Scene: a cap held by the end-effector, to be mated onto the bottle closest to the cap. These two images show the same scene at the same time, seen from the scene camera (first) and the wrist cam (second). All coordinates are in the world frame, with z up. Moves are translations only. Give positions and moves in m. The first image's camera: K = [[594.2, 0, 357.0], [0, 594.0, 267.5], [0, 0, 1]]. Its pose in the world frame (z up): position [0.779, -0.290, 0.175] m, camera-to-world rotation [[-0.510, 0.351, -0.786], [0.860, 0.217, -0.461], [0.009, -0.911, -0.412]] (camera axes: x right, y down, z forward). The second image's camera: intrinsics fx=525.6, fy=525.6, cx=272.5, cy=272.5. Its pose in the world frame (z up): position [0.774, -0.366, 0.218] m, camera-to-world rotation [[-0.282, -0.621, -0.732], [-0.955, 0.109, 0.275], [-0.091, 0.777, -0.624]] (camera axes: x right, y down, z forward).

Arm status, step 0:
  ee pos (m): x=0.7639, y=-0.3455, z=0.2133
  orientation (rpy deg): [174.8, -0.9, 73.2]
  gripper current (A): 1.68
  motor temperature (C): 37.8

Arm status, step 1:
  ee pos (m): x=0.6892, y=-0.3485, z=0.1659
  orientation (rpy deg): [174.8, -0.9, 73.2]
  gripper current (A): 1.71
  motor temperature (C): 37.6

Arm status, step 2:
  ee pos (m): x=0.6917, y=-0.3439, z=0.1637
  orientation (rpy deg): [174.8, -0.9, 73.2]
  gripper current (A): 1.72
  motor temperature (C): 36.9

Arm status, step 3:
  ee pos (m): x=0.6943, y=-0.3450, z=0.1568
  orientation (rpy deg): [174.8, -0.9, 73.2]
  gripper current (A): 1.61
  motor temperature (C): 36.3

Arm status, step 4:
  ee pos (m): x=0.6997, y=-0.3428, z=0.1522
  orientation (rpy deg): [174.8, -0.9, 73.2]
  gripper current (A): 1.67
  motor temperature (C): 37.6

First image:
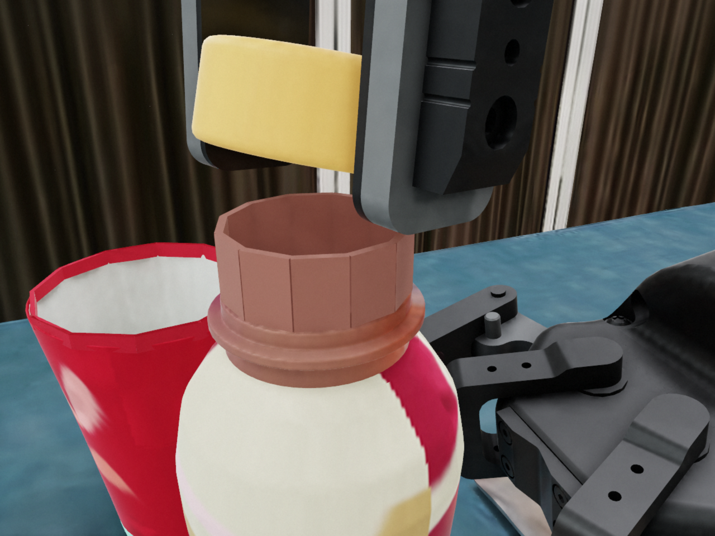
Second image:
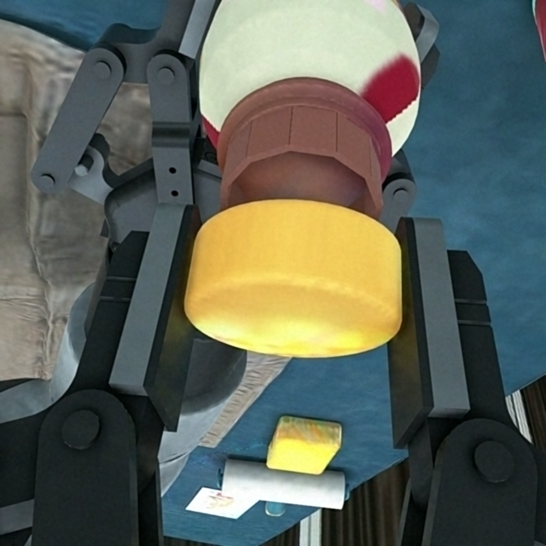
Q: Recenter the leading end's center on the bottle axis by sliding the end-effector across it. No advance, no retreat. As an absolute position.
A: x=0.6995, y=-0.3422, z=0.1522
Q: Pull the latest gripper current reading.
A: 1.67 A
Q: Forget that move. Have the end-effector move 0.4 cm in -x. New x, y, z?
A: x=0.6957, y=-0.3428, z=0.1522
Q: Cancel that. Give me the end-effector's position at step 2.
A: x=0.6917, y=-0.3439, z=0.1637
